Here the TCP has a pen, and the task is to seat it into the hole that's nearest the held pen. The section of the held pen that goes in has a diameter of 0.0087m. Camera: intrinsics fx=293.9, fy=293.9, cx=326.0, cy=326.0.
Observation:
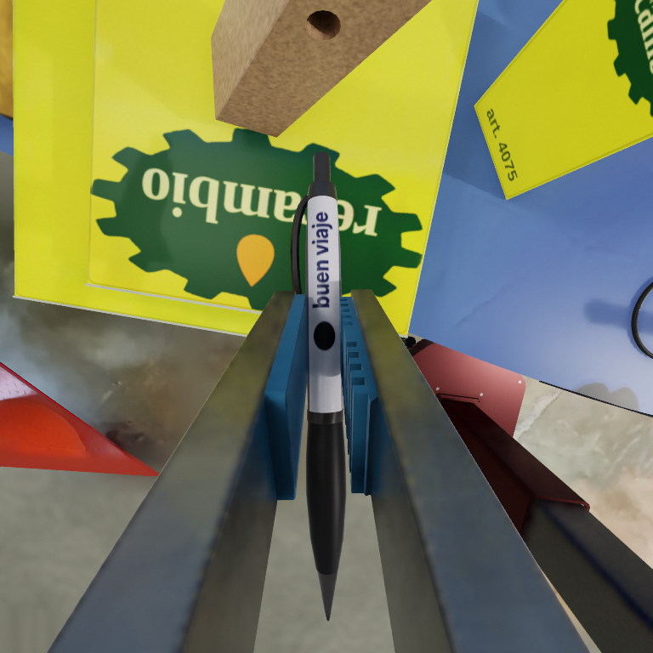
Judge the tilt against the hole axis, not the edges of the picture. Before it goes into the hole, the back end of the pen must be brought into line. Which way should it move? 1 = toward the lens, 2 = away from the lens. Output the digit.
2
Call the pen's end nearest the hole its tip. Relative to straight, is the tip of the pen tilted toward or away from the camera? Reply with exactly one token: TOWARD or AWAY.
AWAY
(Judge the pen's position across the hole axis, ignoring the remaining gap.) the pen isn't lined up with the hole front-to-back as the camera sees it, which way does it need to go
forward, toward the camera
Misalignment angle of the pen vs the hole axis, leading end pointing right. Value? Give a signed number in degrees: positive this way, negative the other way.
-0.7
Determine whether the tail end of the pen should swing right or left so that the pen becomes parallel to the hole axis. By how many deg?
0.7° left
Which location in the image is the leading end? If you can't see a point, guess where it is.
(321, 157)
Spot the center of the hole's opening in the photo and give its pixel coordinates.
(323, 26)
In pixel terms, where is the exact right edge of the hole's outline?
(340, 26)
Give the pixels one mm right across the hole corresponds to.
3.8
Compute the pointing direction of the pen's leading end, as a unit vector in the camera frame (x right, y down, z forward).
[-0.01, -1.00, 0.08]
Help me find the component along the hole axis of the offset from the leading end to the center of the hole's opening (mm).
29
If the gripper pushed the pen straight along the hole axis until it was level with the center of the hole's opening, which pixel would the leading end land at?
(321, 51)
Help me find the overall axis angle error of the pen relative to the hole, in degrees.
14.1
